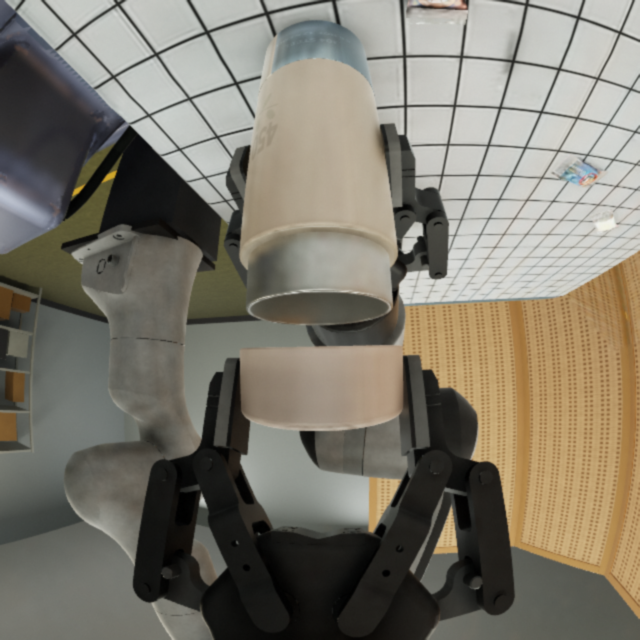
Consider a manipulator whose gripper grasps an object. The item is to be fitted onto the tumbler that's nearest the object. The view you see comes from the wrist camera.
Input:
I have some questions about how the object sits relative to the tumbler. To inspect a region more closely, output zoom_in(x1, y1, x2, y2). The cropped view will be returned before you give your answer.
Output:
zoom_in(160, 170, 440, 450)
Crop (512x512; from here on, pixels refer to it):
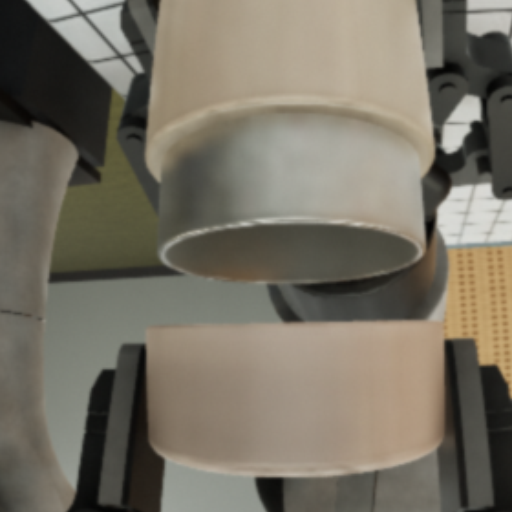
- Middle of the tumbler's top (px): (291,260)
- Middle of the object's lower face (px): (294,324)
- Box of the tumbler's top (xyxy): [157, 221, 427, 284]
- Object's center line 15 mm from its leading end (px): (295,393)
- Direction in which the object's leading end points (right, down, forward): [-0.02, -1.00, 0.09]
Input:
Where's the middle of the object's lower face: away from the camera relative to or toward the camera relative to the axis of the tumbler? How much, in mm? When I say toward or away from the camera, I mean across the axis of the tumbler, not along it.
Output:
Away, 6 mm
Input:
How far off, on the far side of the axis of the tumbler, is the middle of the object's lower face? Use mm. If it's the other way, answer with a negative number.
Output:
6
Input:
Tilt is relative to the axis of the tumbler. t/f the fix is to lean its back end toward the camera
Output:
true
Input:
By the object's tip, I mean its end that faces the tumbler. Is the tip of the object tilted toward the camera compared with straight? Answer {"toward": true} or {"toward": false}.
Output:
{"toward": true}
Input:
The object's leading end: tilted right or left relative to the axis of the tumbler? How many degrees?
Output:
0°
